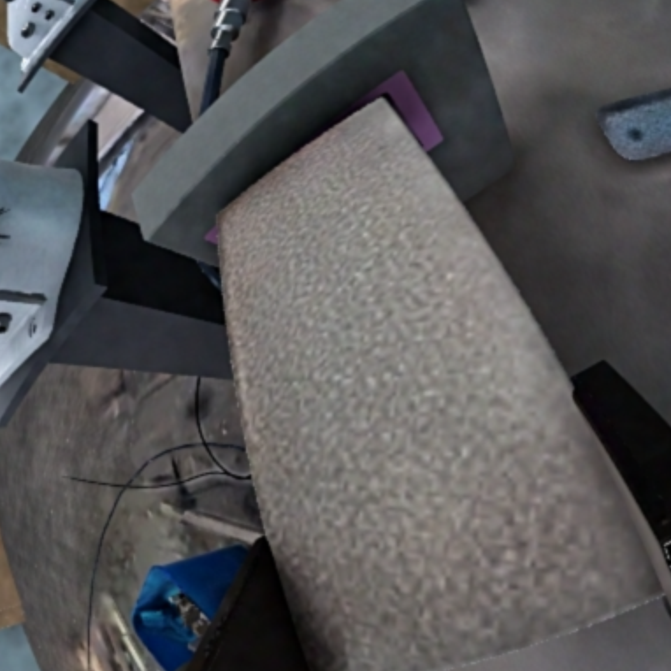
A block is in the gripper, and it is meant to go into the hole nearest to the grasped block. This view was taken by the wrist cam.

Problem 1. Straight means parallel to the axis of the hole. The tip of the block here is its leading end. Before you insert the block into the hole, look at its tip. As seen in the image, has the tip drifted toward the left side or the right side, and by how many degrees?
The right side, 9 degrees
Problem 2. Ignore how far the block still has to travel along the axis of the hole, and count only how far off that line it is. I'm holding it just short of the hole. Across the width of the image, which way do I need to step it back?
To the right.
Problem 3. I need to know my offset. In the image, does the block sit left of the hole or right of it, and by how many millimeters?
Left of it, 2.4 mm
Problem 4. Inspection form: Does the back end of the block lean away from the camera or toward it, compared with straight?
The back end leans 14° toward the camera.
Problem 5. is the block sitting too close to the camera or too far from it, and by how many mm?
too close to the camera, 10.6 mm
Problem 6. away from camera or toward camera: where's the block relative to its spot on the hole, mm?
toward camera, 10.6 mm
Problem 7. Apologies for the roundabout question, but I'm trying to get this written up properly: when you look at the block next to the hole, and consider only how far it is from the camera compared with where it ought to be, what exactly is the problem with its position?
It's too close to the camera
